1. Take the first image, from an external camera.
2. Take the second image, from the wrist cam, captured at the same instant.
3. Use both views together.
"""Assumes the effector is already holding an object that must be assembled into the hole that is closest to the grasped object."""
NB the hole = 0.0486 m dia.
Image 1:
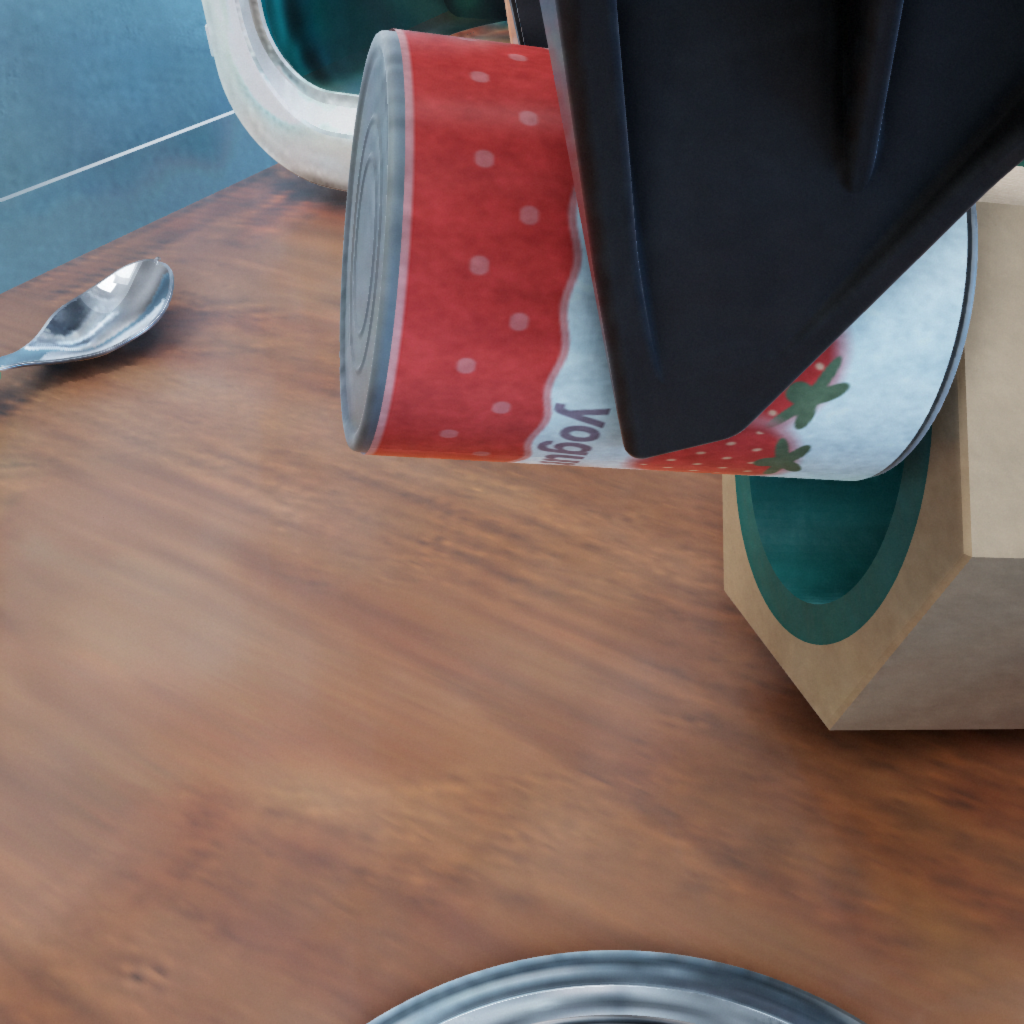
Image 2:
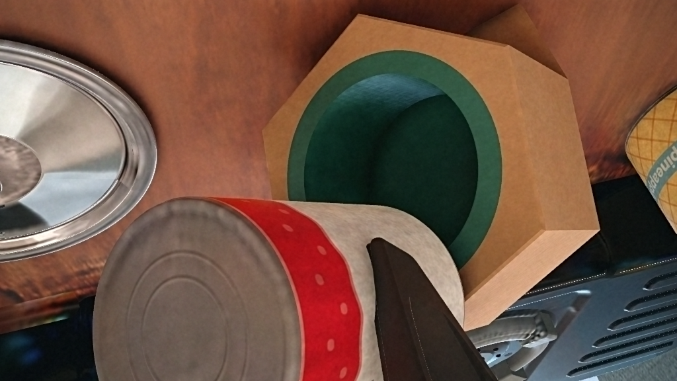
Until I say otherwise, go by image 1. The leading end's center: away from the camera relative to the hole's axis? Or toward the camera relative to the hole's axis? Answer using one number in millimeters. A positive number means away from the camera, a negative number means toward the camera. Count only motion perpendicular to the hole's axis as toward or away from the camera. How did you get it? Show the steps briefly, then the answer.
Image 1: leading end at (874, 292), hole at (818, 430)
Image 2: leading end at (375, 303), hole at (384, 173)
Let g be the gap along the axis, d the offset away from image 1's camera, and s the offset downward in image 1
s ≈ -18.0 mm
In image 1 it looks -5.5 mm out along the axis: 0.9 g + 0.44 d + 0.02 s = -5.5
In image 2 it looks 30.0 mm across the axis (down is positive): -0.91 d - 0.42 s = 30.0
Solving: g = 6.3 mm, d = -24.7 mm
So: -24.7

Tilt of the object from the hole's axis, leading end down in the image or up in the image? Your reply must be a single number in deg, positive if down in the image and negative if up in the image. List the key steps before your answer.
Leading end at (874, 292)
50 mm back along its center line: (462, 255)
If it were straight, that would be at (462, 261)
The difference has a component of 6.4 px up in the image
At about 9.16 px/mm, that's 6.4 / 9.16 = 0.7 mm
Its back end leans asin(0.7 / 50) = 1° that way, so its leading end points down in the image
So: 1

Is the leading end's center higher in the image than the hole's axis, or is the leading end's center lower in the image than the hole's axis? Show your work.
Leading end at (874, 292), hole at (818, 430)
Gap along the axis ≈ 6.3 mm
Pushed straight in, it lands at (922, 296)
Its miss has a component of 139.4 px up in the image
Scale that way ≈ 7.75 px/mm
Offset = 139.4 / 7.75 = 18.0 mm
So: higher

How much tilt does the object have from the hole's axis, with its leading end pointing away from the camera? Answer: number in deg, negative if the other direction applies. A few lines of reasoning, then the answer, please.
Leading end at (874, 292)
50 mm back along its center line: (462, 255)
If it were straight, that would be at (462, 261)
The difference has a component of 0.7 px away from the camera
At about 1.74 px/mm, that's 0.7 / 1.74 = 0.4 mm
Its back end leans asin(0.4 / 50) = 0° that way
So: 0
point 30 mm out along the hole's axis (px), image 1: (613, 420)
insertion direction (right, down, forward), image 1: [0.97, 0.03, 0.23]
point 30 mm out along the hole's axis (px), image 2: (310, 164)
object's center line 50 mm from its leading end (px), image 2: (229, 329)
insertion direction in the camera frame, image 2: [0.56, 0.04, 0.83]
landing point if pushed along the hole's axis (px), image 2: (389, 300)

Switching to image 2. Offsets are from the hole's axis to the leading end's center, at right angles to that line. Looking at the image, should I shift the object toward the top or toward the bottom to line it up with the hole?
Shift it toward the top of the image.

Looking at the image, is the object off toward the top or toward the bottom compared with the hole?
It's off toward the bottom of the image.
